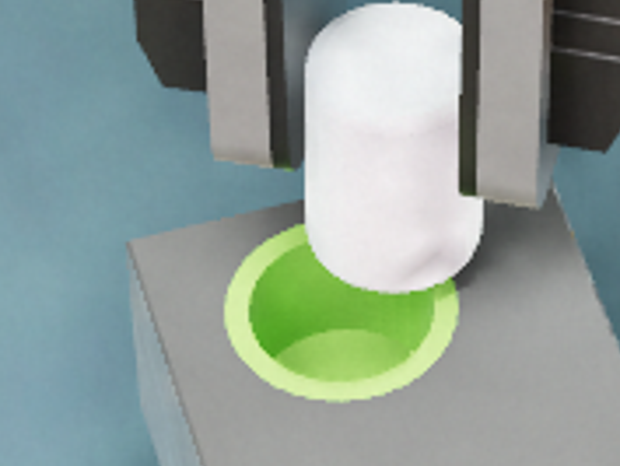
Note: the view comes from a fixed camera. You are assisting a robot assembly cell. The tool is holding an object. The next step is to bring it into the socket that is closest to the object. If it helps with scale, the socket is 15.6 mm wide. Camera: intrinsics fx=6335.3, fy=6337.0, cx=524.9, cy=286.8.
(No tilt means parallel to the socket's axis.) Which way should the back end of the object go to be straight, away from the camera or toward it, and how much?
Toward the camera, 4 degrees.

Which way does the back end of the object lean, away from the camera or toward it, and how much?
Away from the camera, 4 degrees.

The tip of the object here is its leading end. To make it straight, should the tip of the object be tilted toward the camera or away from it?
The tip should be tilted 4° away from the camera.

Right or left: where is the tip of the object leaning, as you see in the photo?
left

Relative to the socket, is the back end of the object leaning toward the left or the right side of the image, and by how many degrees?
Toward the right side, 2 degrees

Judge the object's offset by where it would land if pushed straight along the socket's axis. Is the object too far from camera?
Yes

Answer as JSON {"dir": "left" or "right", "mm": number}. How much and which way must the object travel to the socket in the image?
{"dir": "left", "mm": 4.7}
